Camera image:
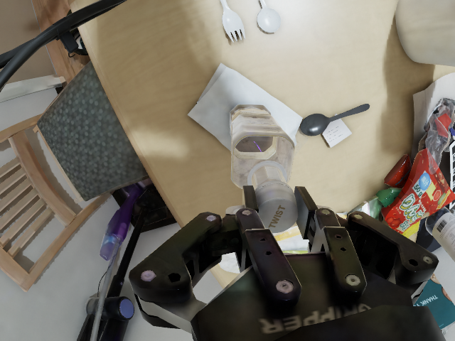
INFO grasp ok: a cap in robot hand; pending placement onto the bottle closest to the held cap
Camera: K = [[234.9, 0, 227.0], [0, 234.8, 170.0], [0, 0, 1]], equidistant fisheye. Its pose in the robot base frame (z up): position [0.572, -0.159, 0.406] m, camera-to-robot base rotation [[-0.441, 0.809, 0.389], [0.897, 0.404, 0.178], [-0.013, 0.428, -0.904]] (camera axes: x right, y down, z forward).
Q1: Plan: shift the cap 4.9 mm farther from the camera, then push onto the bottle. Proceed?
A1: No. That move goes the wrong way. Shift the cap 4.9 mm closer to the camera. Then guide it straight on.

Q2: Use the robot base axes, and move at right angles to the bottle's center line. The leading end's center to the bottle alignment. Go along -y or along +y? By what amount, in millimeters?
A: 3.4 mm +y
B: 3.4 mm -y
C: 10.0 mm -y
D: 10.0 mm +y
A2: B

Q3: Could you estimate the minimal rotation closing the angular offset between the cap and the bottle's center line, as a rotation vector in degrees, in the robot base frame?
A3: [-1, -1, 0]

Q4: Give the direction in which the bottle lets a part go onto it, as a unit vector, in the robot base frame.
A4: [0.00, 0.00, -1.00]
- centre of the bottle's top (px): [271, 192]
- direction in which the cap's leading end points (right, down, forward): [0.03, -0.44, 0.90]
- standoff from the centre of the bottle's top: 2.2 mm
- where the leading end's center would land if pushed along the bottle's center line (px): [272, 198]
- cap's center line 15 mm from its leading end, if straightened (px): [276, 211]
